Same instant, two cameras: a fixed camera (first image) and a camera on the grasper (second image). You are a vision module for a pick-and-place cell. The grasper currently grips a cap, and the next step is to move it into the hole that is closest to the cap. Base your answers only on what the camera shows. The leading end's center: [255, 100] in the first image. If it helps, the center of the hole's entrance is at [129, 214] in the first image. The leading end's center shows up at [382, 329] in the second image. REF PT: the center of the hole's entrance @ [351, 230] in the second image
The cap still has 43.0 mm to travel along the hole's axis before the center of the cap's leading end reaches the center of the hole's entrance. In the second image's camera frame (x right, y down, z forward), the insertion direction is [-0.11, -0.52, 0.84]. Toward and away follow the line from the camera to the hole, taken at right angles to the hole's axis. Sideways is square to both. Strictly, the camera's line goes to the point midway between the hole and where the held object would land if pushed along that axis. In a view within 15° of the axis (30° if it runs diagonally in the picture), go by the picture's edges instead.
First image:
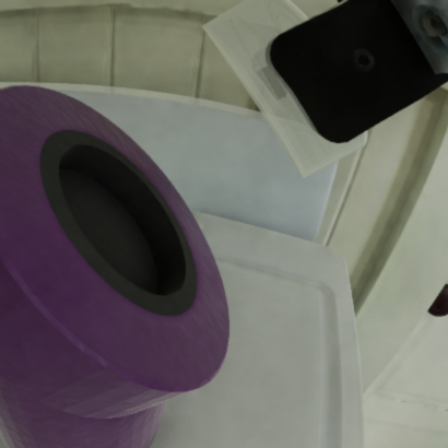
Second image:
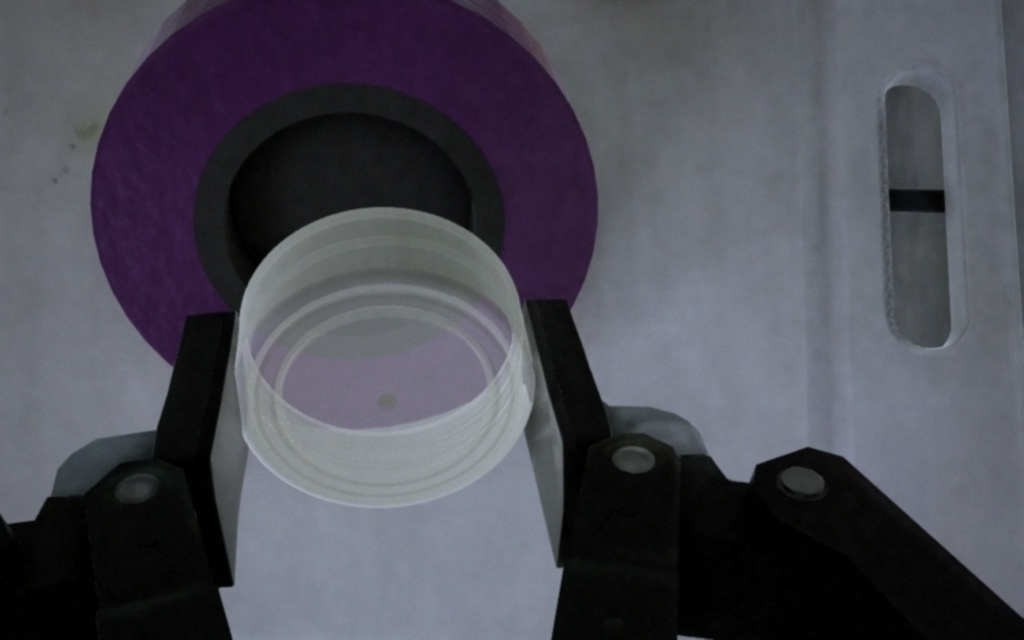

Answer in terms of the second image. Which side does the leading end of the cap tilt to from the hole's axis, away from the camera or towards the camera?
Towards
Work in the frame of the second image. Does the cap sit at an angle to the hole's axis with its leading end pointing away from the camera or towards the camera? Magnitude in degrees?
3 degrees towards
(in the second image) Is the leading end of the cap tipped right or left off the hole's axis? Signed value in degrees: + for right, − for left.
-1
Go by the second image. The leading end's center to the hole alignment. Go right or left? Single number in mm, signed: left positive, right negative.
5
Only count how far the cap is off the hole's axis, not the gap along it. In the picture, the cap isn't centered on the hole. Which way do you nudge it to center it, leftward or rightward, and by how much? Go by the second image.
Leftward, 5 mm
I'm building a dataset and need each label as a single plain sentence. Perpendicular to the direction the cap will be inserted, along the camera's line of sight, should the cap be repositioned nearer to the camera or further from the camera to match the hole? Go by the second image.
It should be repositioned further from the camera.
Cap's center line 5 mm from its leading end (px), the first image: [272, 90]
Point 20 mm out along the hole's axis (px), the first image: [189, 171]
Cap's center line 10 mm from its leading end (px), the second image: [384, 367]
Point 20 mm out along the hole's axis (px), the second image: [350, 282]
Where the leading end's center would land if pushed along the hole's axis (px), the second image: [379, 208]
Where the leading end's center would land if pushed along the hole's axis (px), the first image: [123, 195]
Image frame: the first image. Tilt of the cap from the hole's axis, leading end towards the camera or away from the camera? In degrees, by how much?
1 degree towards
